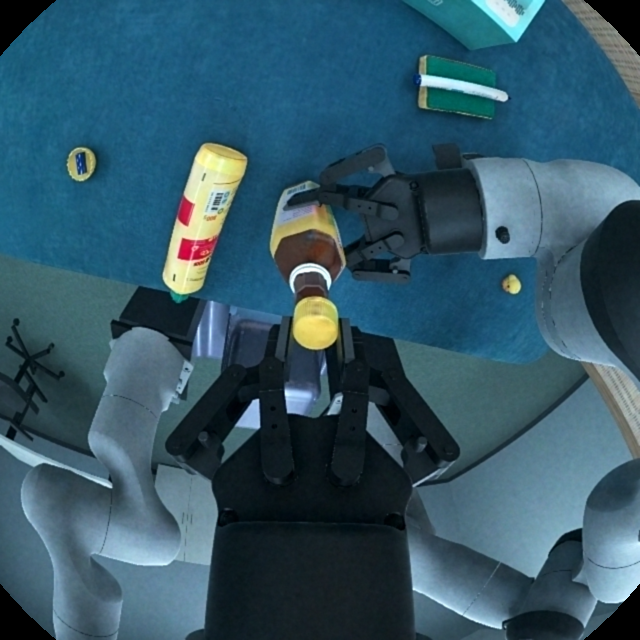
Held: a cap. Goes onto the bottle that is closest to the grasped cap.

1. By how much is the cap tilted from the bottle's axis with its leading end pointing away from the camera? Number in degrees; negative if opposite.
2
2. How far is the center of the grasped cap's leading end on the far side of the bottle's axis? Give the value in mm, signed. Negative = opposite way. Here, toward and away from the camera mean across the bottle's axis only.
8.1
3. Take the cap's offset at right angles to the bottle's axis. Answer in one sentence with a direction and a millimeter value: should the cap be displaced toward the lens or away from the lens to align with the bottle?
It should be displaced 8.1 mm toward the lens.
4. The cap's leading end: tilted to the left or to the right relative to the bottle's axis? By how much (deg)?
right, 5°
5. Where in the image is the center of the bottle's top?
(311, 298)
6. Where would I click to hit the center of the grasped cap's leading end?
(315, 314)
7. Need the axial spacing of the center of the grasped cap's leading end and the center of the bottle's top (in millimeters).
6.9 mm
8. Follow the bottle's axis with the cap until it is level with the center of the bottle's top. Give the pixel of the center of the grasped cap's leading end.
(314, 307)
